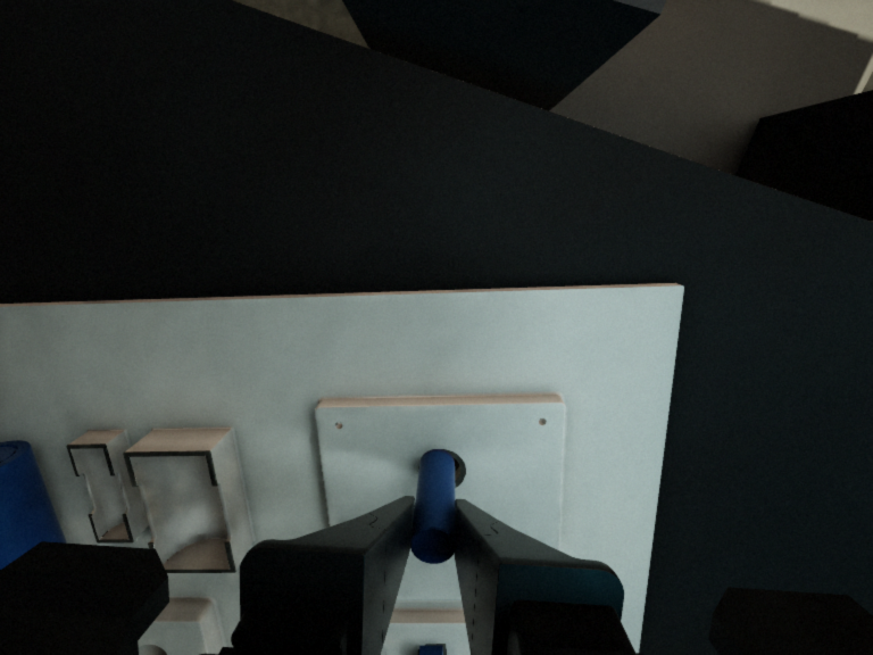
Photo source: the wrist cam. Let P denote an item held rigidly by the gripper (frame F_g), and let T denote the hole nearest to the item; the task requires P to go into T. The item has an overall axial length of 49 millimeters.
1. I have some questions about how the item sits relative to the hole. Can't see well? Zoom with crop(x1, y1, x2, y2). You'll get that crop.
crop(350, 390, 530, 570)
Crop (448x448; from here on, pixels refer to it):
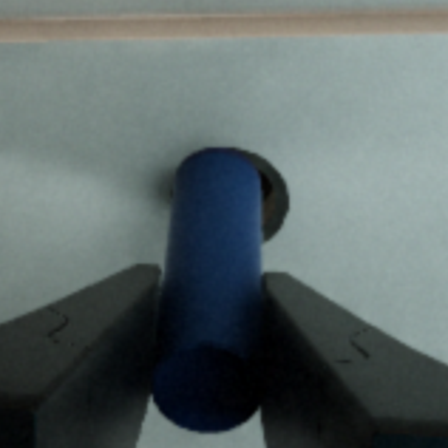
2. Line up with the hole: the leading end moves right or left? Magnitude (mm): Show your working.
Leading end at (217, 183), hole at (229, 200)
Gap along the axis ≈ 0.2 mm
Pushed straight in, it lands at (217, 183)
Its miss has a component of 12.8 px left
Scale that way ≈ 5.45 px/mm
Offset = 12.8 / 5.45 = 2.3 mm
Answer: right, 2.3 mm
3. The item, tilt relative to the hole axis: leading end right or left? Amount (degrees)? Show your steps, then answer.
Leading end at (217, 183)
30 mm back along its center line: (211, 296)
If it were straight, that would be at (211, 295)
The difference has a component of 0.3 px right
At about 6.38 px/mm, that's 0.3 / 6.38 = 0.0 mm
Its back end leans asin(0.0 / 30) = 0° that way
Answer: 0°
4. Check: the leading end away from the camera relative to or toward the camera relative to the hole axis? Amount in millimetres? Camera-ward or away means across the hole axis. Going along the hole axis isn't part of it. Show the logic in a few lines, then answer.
Leading end at (217, 183), hole at (229, 200)
Gap along the axis ≈ 0.2 mm
Pushed straight in, it lands at (217, 183)
Its miss has a component of 16.6 px toward the camera
Scale that way ≈ 4.72 px/mm
Offset = 16.6 / 4.72 = 3.5 mm
Answer: toward, 3.5 mm
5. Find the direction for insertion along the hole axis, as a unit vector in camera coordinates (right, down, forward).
[0.03, -0.29, 0.96]
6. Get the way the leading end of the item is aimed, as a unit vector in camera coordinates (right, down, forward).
[0.03, -0.29, 0.96]
